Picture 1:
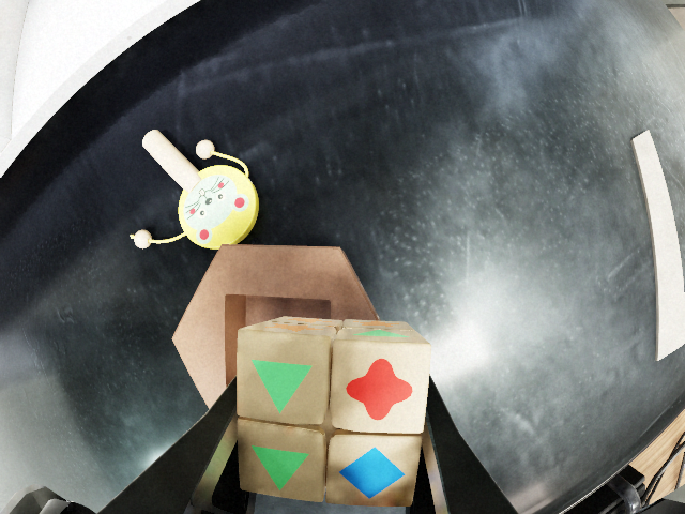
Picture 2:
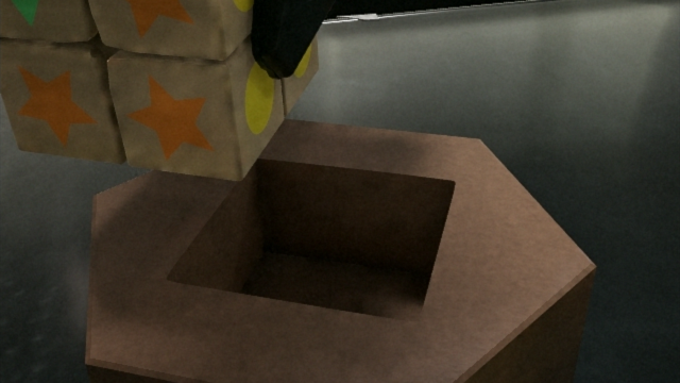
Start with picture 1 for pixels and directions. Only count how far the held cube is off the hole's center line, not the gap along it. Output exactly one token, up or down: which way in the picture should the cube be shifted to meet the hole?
up

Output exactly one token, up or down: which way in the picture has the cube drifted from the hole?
down

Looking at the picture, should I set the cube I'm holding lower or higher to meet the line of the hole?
higher

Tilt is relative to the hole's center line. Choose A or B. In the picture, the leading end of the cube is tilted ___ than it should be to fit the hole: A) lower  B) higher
A

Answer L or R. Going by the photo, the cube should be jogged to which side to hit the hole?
L
